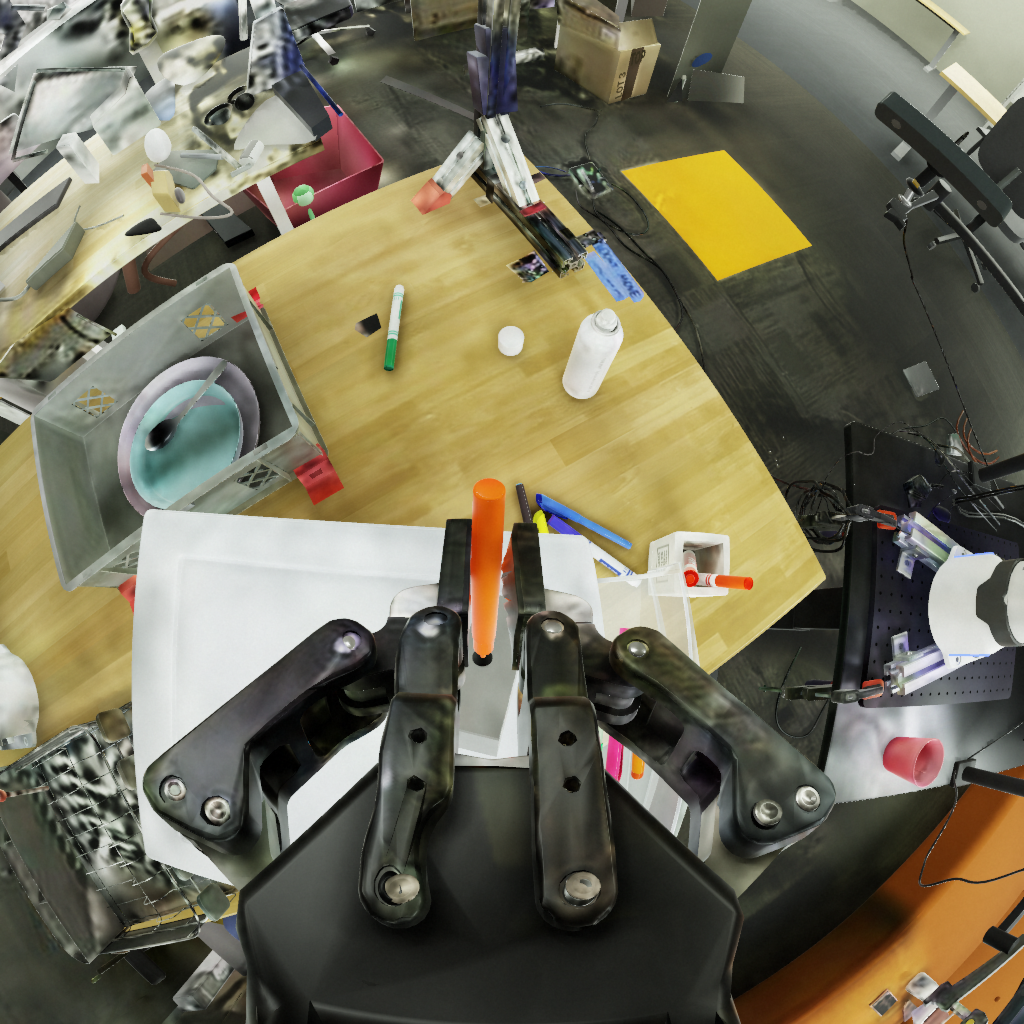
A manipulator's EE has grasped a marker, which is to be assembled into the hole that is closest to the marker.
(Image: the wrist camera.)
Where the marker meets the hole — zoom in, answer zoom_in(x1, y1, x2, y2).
zoom_in(410, 590, 530, 710)
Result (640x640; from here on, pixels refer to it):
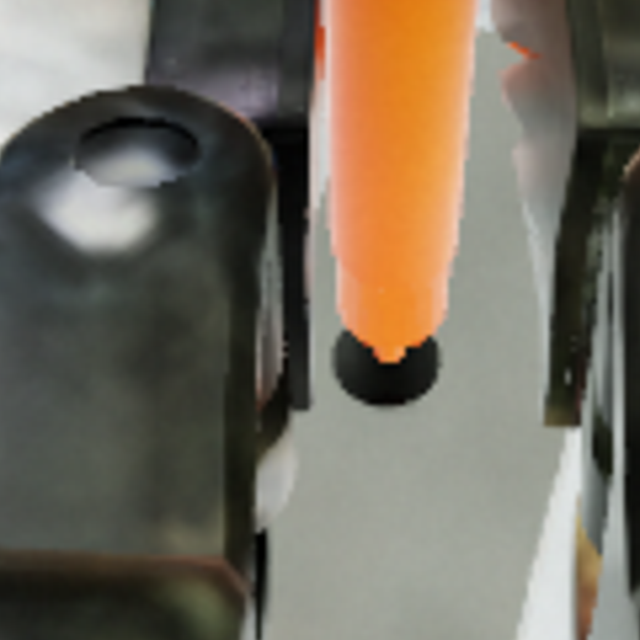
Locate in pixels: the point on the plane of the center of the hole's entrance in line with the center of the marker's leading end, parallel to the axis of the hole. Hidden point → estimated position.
[385, 457]
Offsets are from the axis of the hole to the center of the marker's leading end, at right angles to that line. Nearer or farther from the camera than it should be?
nearer
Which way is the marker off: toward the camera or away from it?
Toward the camera, 9.4 mm.
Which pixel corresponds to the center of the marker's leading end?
[389, 354]
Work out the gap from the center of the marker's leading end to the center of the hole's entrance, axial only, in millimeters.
17.8 mm
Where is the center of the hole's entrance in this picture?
[386, 360]
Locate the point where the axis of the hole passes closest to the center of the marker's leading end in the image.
[390, 252]
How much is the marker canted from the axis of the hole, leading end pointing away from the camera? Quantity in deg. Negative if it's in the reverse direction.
4
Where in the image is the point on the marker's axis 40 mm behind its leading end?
[399, 92]
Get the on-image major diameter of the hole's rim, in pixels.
110 px
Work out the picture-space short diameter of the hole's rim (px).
94 px
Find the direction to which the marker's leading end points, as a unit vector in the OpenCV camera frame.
[-0.06, 0.66, 0.75]
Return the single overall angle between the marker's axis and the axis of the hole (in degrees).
4°
